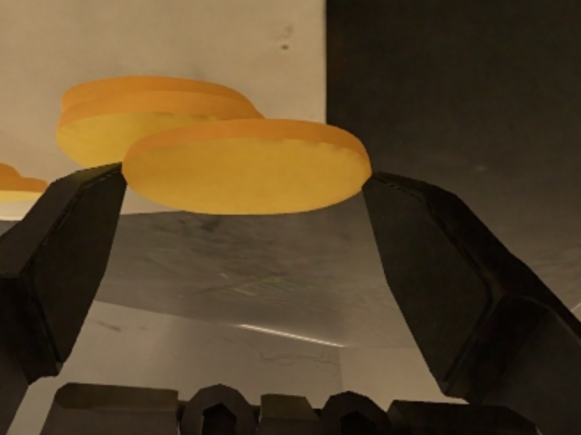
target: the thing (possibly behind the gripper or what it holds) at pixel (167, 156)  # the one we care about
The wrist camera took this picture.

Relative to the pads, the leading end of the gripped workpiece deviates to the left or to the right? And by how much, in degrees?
1 degree left
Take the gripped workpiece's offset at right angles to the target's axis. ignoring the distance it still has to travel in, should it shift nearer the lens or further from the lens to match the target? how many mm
further from the lens, 6 mm
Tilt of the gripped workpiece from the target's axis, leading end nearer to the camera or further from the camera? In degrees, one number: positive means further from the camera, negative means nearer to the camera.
-1
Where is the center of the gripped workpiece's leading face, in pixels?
(243, 167)
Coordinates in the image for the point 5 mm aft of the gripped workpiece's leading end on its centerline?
(243, 182)
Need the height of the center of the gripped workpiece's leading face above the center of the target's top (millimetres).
5
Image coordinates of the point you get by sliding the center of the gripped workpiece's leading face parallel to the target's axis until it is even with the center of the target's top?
(243, 153)
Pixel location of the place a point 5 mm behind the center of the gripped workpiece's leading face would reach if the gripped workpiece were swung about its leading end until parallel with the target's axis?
(243, 182)
